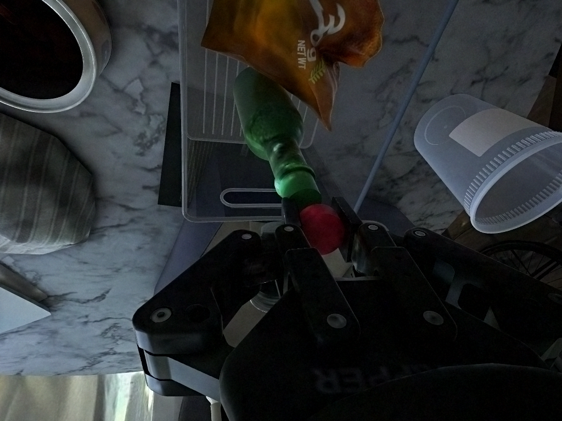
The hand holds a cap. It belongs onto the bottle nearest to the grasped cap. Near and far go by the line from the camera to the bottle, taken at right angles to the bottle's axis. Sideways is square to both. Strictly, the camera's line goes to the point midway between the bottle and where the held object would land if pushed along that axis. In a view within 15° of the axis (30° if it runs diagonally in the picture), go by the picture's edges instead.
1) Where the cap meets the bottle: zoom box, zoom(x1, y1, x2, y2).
zoom(270, 170, 370, 270)
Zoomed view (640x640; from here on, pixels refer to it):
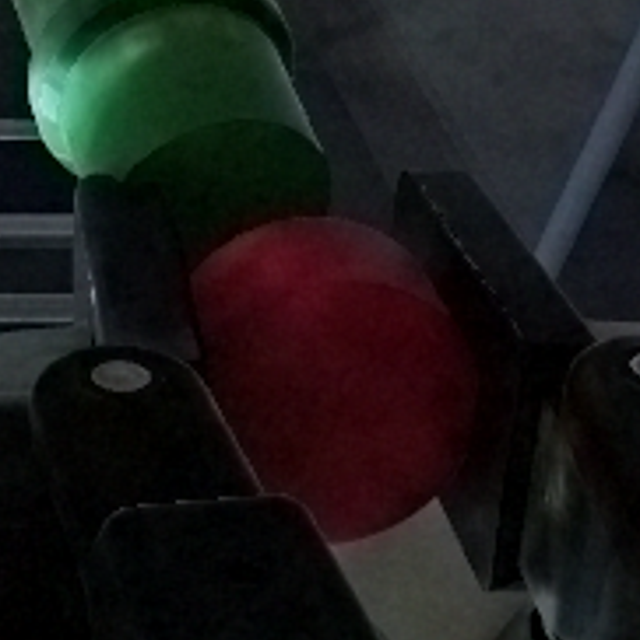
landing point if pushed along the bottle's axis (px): [248, 226]

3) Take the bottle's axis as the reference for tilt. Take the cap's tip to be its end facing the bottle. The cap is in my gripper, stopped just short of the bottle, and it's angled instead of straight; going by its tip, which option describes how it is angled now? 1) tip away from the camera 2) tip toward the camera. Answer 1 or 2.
1

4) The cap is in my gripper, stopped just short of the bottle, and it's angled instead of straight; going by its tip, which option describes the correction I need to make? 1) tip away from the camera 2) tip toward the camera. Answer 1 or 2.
2

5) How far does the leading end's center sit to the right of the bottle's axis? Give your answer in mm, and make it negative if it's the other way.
2
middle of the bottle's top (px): [219, 213]

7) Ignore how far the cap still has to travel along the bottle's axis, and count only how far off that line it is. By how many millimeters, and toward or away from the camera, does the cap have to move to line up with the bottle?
3 mm toward the camera.

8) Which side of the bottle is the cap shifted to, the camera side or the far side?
The far side, 3 mm.
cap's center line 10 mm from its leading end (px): [325, 401]
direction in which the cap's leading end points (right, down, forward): [-0.10, -0.42, 0.90]
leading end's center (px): [299, 344]
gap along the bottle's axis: 15 mm
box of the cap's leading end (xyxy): [159, 215, 438, 465]
